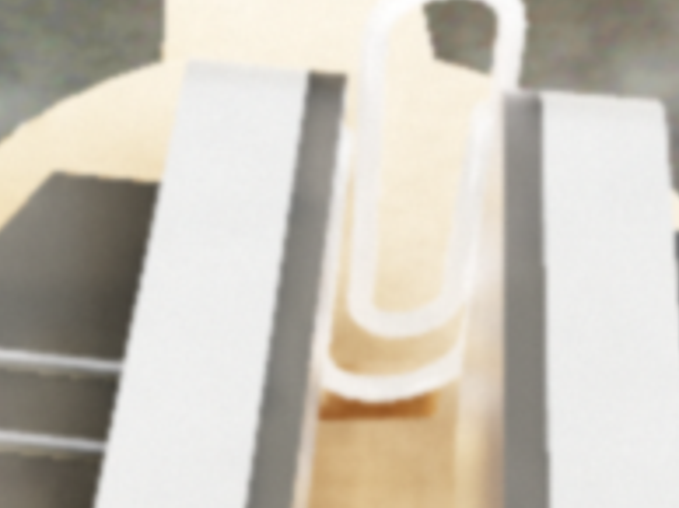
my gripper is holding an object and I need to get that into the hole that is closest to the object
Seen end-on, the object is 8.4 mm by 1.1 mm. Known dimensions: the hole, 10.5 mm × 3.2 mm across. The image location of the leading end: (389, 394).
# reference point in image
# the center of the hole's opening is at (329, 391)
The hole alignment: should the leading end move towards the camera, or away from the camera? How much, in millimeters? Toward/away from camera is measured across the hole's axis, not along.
0.3 mm away
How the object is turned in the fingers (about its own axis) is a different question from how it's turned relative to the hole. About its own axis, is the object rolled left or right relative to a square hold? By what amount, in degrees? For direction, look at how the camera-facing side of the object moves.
13 deg right
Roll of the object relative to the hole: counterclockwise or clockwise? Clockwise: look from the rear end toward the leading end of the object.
counterclockwise
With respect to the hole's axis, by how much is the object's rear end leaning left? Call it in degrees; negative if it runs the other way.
1
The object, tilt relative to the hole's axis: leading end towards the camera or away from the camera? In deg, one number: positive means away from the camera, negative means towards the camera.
0
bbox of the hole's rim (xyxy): [218, 361, 439, 422]
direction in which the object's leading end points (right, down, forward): [-0.06, 0.71, 0.70]
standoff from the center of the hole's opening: 0.8 mm
